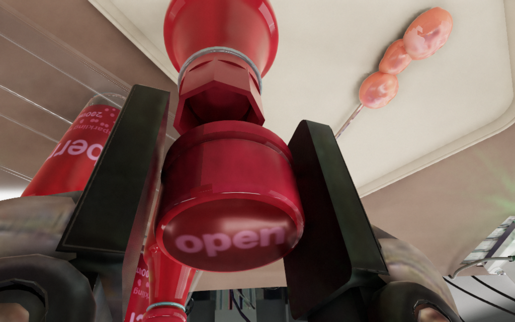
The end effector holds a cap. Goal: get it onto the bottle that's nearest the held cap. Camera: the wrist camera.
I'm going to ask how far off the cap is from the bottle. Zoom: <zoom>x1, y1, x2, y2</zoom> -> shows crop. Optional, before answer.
<zoom>80, 10, 350, 280</zoom>
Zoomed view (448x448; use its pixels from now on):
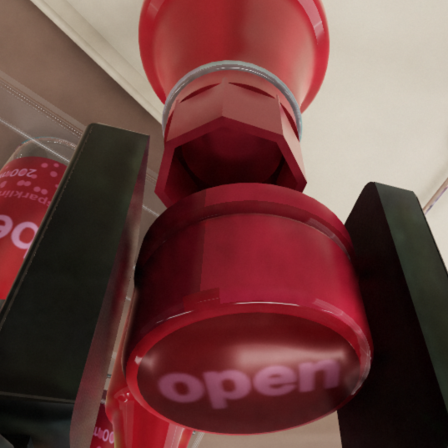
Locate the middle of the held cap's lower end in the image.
(249, 270)
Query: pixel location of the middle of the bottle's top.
(231, 187)
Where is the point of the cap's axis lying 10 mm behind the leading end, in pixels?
(250, 329)
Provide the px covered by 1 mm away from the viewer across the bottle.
5.3
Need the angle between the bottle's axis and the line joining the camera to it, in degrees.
34 degrees
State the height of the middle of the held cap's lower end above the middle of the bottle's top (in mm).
16.3 mm
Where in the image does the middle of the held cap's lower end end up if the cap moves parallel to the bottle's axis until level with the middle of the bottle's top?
(248, 201)
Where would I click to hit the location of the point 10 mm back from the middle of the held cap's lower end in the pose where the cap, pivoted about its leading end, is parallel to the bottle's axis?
(250, 327)
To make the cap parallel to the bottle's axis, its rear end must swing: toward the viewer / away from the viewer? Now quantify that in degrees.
Toward, 1 degree
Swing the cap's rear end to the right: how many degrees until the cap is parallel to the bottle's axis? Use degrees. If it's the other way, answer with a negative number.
0
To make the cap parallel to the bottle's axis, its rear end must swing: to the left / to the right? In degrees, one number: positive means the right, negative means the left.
0
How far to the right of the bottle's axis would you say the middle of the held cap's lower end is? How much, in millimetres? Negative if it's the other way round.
2.7
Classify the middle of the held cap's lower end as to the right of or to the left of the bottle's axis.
Right
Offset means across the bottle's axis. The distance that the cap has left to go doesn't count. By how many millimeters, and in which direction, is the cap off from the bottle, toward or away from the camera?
2.7 mm away from the camera
